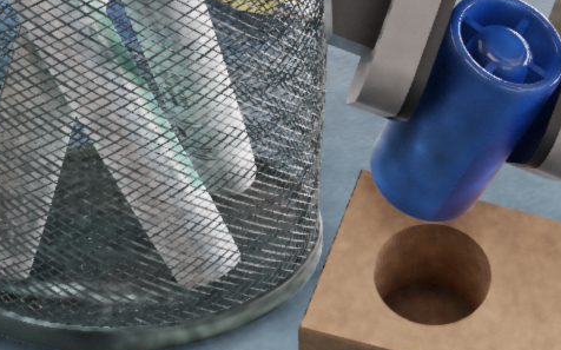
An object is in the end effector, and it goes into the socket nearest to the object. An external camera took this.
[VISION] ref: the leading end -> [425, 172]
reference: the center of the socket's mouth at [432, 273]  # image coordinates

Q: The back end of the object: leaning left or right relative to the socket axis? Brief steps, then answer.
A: Leading end at [425, 172]
30 mm back along its center line: [509, 42]
If it were straight, that would be at [447, 24]
The difference has a component of 64.4 px right
At about 8.46 px/mm, that's 64.4 / 8.46 = 7.6 mm
Its back end leans asin(7.6 / 30) = 15° that way, so its leading end points left
Answer: Right
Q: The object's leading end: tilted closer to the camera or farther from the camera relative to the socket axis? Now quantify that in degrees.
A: Farther, 1 deg
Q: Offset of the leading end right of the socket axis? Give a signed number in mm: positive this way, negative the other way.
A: -3.3
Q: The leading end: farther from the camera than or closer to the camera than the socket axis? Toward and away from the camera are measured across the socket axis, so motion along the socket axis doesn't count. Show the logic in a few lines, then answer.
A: Leading end at [425, 172], socket at [432, 273]
Gap along the axis ≈ 16.2 mm
Pushed straight in, it lands at [416, 235]
Its miss has a component of 35.3 px farther from the camera
Scale that way ≈ 5.67 px/mm
Offset = 35.3 / 5.67 = 6.2 mm
Answer: Farther
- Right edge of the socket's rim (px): [491, 281]
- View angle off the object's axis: 38 deg
